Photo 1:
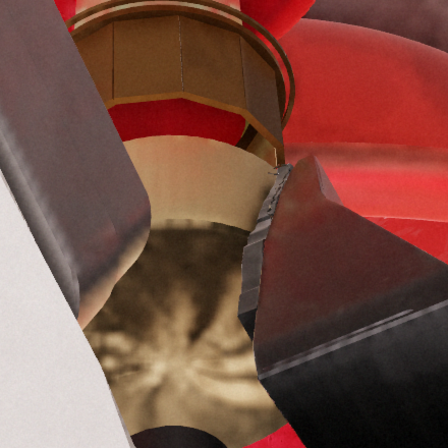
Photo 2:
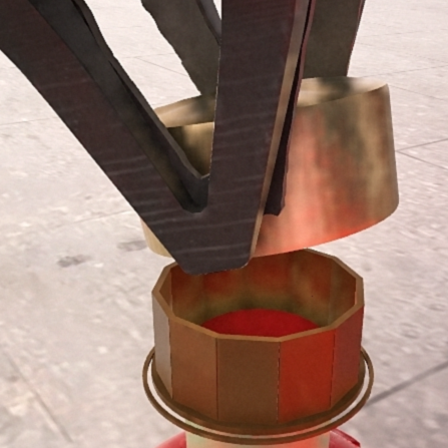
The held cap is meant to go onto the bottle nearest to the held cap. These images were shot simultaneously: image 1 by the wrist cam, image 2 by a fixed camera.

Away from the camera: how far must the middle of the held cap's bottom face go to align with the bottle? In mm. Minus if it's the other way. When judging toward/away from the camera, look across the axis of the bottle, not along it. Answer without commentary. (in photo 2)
1.1
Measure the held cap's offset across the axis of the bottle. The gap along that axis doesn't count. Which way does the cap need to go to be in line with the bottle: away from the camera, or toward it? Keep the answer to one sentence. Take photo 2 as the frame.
It needs to go away from the camera.
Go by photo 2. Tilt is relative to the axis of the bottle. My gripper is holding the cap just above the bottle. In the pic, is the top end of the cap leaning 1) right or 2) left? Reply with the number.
2
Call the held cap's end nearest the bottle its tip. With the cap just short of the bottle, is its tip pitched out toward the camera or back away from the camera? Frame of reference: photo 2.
Out toward the camera
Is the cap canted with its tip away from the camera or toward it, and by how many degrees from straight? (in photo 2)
Tip toward the camera, 9°
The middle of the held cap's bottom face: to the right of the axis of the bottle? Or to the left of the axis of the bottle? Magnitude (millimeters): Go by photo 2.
2.3 mm right
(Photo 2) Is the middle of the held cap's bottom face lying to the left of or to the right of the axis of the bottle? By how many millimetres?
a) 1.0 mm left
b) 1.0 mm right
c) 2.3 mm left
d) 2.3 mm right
d
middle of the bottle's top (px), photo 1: [165, 180]
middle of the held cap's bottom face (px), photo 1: [171, 256]
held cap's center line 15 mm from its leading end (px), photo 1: [173, 318]
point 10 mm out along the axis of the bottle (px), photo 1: [166, 226]
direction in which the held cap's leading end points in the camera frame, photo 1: [-0.10, -0.58, 0.81]
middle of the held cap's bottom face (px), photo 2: [273, 219]
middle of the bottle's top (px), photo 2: [260, 284]
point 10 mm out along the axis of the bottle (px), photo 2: [261, 238]
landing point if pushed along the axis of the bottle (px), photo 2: [272, 286]
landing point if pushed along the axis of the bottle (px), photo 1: [169, 189]
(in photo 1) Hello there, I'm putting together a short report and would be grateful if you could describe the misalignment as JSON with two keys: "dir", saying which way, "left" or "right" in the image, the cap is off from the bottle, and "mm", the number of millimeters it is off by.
{"dir": "right", "mm": 0.7}
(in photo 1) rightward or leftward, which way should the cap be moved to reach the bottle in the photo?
leftward
